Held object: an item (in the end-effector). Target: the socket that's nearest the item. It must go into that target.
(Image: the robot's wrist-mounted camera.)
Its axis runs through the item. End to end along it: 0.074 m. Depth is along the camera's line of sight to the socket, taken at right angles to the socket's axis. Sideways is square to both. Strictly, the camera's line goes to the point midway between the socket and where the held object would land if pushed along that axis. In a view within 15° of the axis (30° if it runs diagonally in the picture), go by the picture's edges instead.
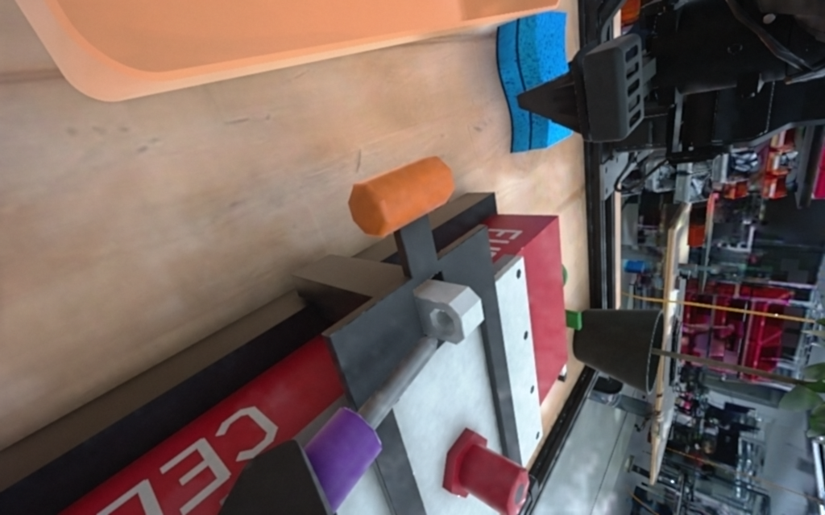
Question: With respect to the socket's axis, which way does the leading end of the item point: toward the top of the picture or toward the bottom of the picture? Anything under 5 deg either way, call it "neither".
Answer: up
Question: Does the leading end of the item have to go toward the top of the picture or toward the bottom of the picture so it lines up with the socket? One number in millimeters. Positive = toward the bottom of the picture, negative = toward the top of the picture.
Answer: -1.7
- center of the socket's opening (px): [442, 322]
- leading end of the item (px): [433, 337]
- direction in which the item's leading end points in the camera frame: [0.58, -0.51, 0.64]
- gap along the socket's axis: 7.1 mm
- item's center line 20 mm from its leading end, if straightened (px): [389, 378]
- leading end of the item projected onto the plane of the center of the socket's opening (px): [447, 325]
